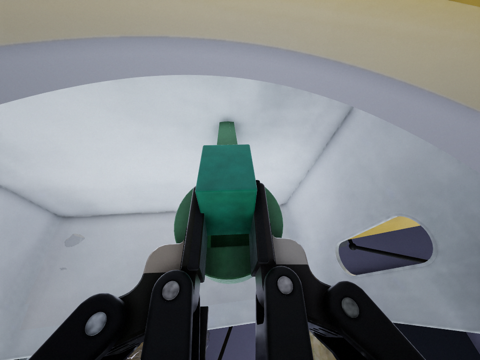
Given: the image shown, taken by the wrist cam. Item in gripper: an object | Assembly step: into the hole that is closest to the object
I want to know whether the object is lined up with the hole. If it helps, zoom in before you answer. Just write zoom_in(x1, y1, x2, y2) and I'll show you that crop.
zoom_in(180, 130, 320, 270)
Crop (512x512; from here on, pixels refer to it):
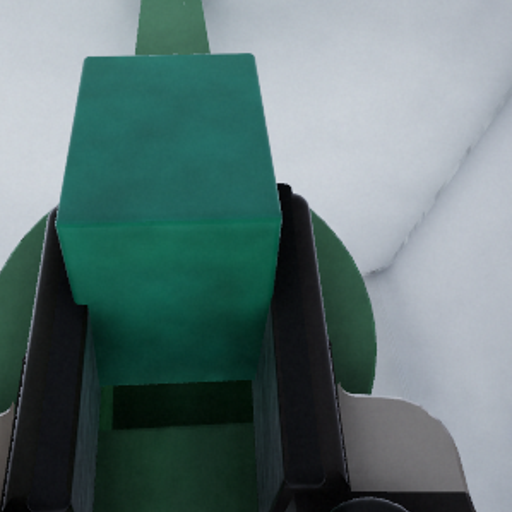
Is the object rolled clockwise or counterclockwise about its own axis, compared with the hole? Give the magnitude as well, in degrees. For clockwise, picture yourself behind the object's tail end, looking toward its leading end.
0.4° clockwise
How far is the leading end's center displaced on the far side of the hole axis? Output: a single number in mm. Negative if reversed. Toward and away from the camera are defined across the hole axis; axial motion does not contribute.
0.8
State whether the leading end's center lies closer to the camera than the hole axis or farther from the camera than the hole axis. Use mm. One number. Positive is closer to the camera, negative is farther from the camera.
-0.8
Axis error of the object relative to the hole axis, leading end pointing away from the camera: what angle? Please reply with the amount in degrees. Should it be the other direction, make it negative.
-11.8
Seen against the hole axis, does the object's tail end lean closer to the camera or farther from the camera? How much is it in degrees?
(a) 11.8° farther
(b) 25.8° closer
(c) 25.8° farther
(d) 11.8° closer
a
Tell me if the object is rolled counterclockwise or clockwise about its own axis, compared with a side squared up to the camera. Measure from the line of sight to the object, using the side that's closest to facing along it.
Clockwise
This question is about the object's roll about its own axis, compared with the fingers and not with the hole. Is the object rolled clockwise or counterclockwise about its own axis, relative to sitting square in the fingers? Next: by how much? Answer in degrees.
0.5° counterclockwise
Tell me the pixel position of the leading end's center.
x=178, y=292
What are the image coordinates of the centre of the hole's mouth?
x=179, y=320
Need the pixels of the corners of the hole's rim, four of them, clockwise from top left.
x=104, y=235, x=248, y=229, x=267, y=421, x=95, y=431
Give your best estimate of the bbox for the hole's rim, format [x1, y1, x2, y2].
[95, 229, 267, 431]
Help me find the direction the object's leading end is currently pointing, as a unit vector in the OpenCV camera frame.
[-0.01, 0.72, 0.70]
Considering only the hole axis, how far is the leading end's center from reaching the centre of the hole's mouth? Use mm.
9.1 mm
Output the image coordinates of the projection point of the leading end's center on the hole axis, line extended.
x=177, y=297
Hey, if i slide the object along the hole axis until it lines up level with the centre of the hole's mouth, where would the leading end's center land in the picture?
x=180, y=315
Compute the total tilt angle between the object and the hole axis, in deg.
11.9
